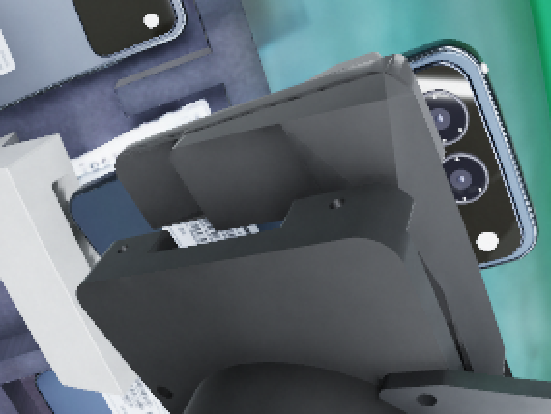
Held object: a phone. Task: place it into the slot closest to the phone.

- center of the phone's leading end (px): (116, 270)
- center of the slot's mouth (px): (97, 260)
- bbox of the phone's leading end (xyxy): [67, 207, 161, 329]
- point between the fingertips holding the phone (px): (408, 173)
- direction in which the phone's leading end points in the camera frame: [-0.82, 0.28, 0.50]
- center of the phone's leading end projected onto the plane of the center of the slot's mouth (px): (89, 270)

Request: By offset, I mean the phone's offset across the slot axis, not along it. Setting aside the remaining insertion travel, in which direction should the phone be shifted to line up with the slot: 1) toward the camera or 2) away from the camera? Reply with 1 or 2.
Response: 2

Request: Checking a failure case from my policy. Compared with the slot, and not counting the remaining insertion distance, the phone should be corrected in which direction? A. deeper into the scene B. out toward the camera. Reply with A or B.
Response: A

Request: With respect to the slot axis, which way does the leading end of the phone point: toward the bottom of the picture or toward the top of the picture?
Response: down

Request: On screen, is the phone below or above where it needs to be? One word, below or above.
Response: below

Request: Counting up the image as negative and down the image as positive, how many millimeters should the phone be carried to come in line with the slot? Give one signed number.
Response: -5 mm

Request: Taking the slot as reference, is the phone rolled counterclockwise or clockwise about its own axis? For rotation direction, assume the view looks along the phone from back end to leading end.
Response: counterclockwise
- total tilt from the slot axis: 11 degrees
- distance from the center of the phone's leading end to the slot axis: 7 mm
